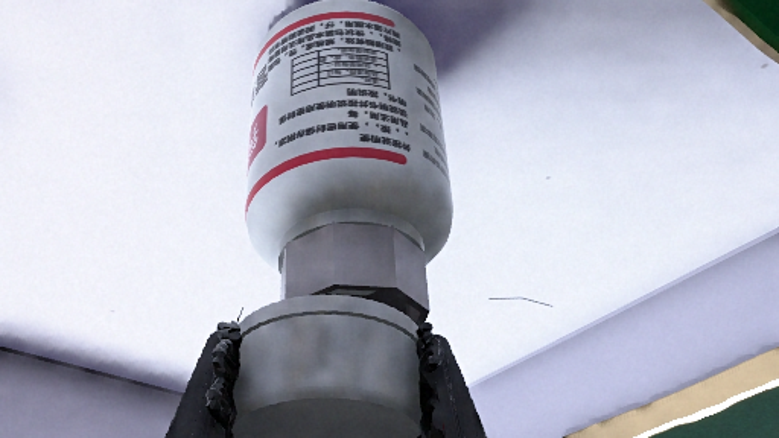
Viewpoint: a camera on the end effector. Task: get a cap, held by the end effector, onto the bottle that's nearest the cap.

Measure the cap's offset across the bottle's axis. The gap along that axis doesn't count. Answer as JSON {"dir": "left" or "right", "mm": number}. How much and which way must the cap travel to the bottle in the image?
{"dir": "right", "mm": 4.1}
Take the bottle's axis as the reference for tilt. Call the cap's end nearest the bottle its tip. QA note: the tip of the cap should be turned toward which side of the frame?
Left
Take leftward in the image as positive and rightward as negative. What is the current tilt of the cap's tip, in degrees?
-2°
